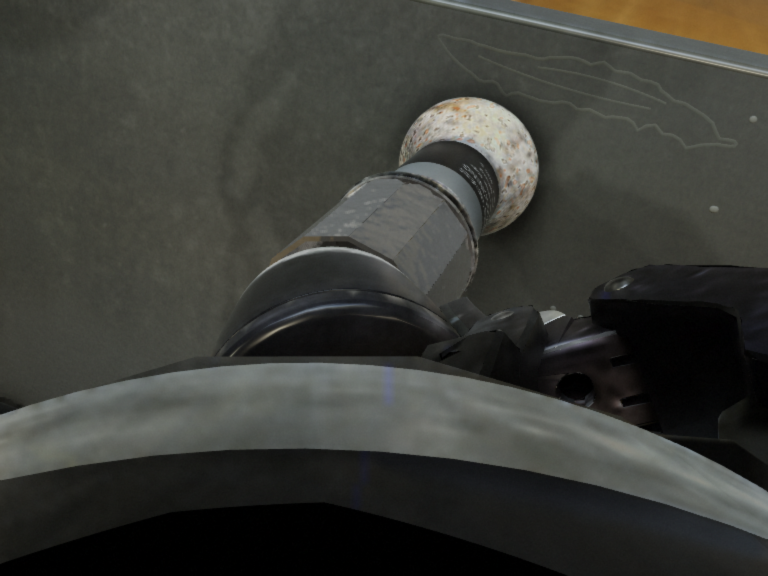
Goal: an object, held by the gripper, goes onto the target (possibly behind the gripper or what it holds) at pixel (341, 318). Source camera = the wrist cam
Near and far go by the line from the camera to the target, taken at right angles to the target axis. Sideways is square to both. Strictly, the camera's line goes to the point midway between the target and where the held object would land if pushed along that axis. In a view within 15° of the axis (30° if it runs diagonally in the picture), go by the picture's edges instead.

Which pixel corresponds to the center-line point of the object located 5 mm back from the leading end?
[332, 350]
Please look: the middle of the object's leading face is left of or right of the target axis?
Right
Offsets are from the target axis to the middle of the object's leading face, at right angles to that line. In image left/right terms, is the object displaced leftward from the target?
No
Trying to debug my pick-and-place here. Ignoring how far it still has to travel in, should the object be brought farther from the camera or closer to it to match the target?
Farther
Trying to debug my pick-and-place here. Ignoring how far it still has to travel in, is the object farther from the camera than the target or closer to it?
Closer
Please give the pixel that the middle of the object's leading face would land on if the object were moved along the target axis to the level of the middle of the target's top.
[355, 312]
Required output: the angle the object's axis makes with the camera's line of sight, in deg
23.9°
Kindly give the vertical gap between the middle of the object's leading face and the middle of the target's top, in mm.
16.2 mm
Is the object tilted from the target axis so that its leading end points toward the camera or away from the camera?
Away
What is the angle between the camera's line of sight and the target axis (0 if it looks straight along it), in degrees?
37.6°
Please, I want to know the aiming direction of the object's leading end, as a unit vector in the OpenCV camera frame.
[-0.12, -0.33, 0.93]
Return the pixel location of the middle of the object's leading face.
[331, 342]
